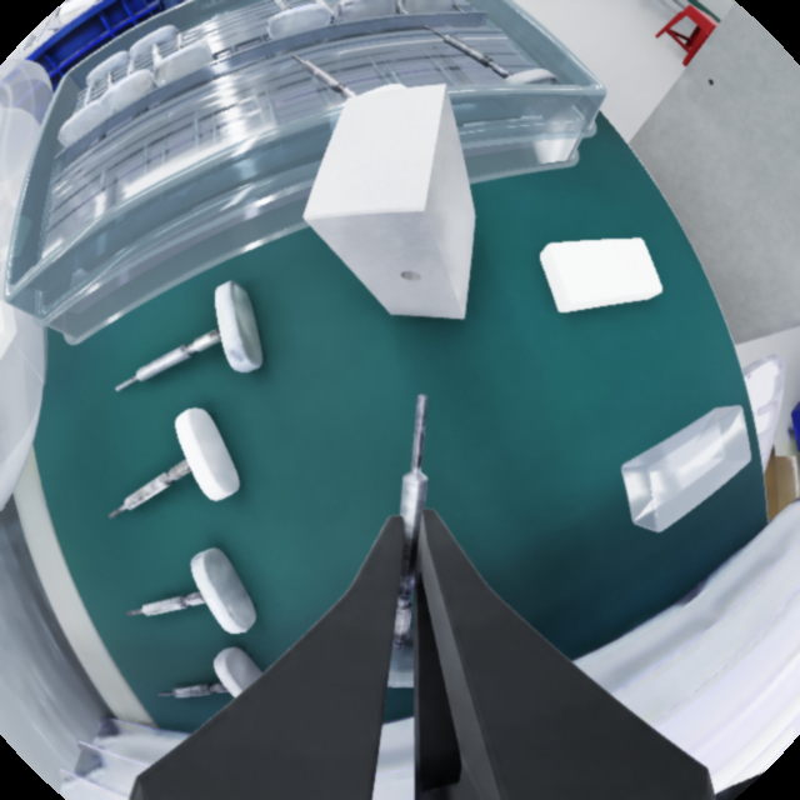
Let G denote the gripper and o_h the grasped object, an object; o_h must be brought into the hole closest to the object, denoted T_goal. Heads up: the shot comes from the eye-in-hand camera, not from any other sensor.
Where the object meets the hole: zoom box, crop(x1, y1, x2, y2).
crop(170, 60, 660, 550)
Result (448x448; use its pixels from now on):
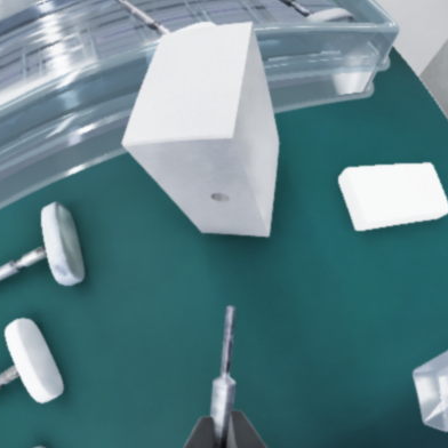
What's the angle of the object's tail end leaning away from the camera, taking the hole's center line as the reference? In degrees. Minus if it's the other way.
11
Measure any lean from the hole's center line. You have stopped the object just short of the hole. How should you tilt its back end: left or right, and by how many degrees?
Left, 4°
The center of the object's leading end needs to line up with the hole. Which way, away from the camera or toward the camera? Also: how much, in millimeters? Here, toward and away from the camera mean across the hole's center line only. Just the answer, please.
Away, 20.0 mm
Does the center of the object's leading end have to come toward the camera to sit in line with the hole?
No
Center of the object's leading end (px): [231, 306]
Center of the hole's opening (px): [220, 197]
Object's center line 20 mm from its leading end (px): [224, 385]
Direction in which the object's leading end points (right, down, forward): [0.08, -0.99, -0.09]
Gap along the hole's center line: 37.0 mm
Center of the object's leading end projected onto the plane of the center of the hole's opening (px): [250, 171]
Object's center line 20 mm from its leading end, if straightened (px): [218, 387]
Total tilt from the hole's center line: 11°
